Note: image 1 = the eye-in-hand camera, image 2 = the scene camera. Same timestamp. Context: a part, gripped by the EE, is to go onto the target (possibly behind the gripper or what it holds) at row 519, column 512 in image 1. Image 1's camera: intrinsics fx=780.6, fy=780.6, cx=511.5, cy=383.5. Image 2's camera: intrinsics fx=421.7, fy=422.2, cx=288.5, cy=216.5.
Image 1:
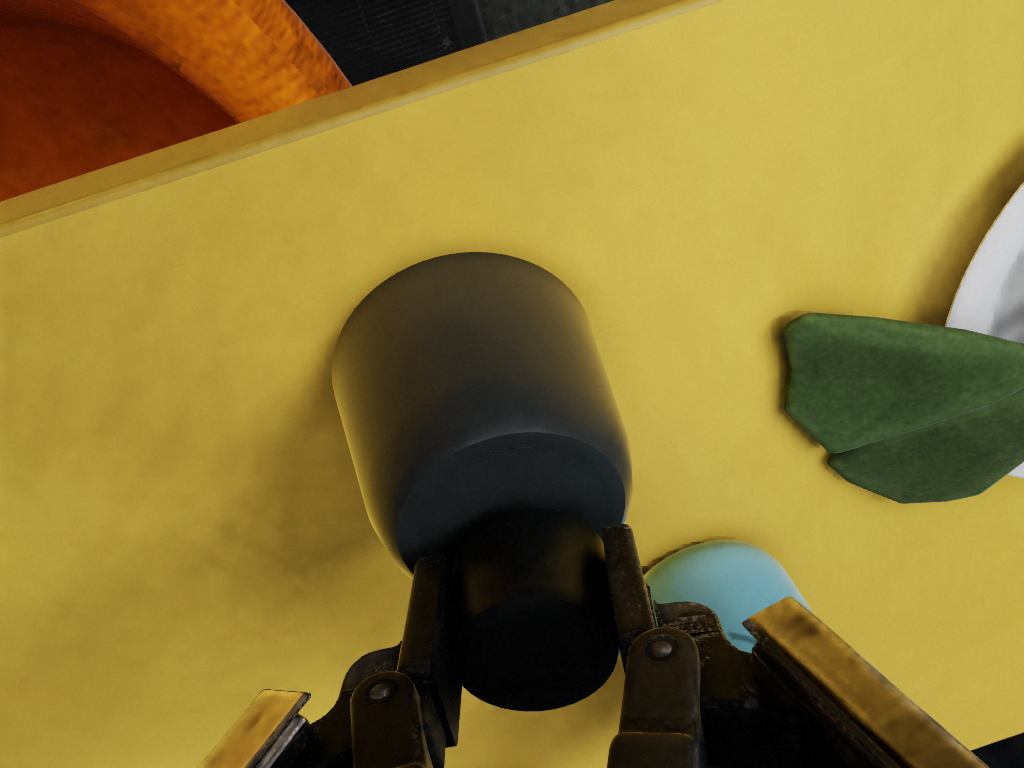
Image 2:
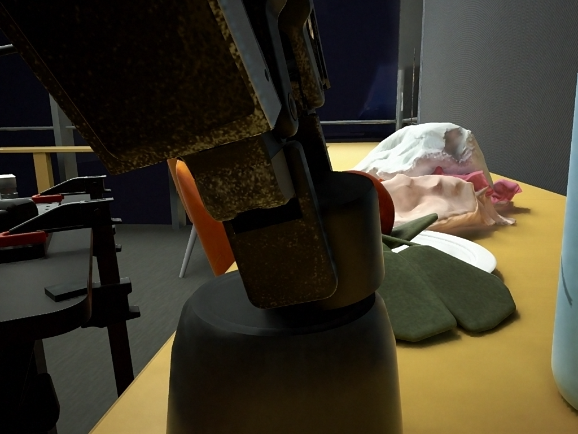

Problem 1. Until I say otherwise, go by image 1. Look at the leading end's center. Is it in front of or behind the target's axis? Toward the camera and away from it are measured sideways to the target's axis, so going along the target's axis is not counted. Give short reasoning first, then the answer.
Image 1: leading end at (531,567), target at (512,519)
Image 2: leading end at (320,275), target at (283,295)
Let g be the gap along the axis, d the offset away from image 1's camera, and s the offset to the right in image 1
s ≈ 1.1 mm
In image 1 it looks 12.3 mm out along the axis: 0.71 g + 0.7 d = 12.3
In image 2 it looks 5.3 mm out along the axis: 0.93 g - 0.08 d + 0.37 s = 5.3
Solving: g = 6.2 mm, d = 11.3 mm
Answer: Behind
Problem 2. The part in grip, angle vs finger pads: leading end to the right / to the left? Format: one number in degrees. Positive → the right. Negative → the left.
0
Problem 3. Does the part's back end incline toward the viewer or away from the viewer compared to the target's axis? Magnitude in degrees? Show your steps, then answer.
If it were straight, the part would be seen about 49° from end-on
It's seen about 44° from end-on
Its back end leans 49 - 44 = 5° toward the viewer, so its leading end points away from the viewer
Answer: 5° toward
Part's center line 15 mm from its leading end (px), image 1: (533,615)
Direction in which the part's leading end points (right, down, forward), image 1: [-0.02, -0.51, 0.86]
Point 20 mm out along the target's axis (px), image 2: (281,230)
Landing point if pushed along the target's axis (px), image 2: (320,295)
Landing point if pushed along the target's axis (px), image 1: (525,548)
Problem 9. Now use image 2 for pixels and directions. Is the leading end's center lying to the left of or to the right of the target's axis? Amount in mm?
11.2 mm right
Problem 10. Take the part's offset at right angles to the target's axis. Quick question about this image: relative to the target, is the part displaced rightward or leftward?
It's displaced rightward.
